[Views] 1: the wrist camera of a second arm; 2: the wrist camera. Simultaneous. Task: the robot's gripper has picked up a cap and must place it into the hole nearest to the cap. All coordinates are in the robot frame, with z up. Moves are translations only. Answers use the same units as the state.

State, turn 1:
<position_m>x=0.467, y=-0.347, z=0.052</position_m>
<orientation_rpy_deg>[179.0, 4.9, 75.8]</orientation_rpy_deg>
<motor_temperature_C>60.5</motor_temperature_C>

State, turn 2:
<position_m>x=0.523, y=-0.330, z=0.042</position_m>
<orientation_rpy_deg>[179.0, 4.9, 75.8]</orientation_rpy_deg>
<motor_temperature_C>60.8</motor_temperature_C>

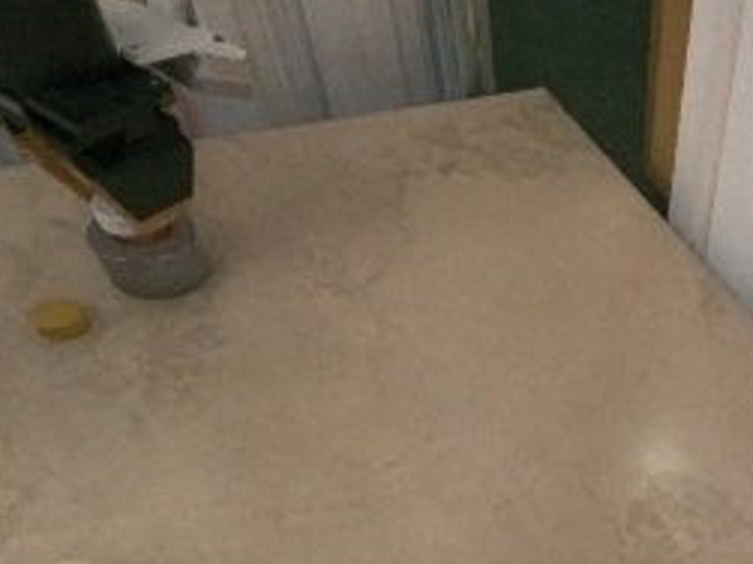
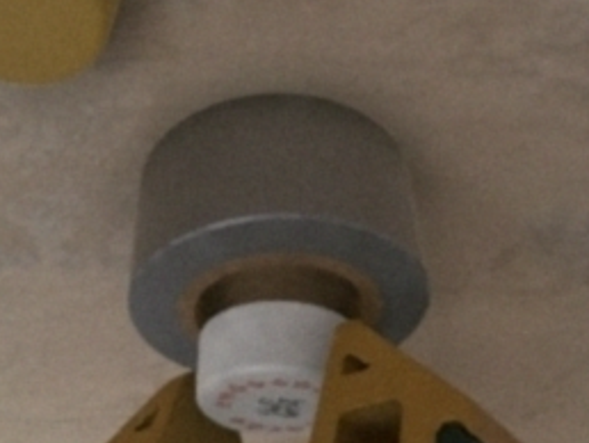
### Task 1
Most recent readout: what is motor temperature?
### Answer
60.8 C

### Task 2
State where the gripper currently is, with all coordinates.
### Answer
x=0.523, y=-0.330, z=0.042

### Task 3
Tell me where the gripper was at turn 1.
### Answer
x=0.467, y=-0.347, z=0.052
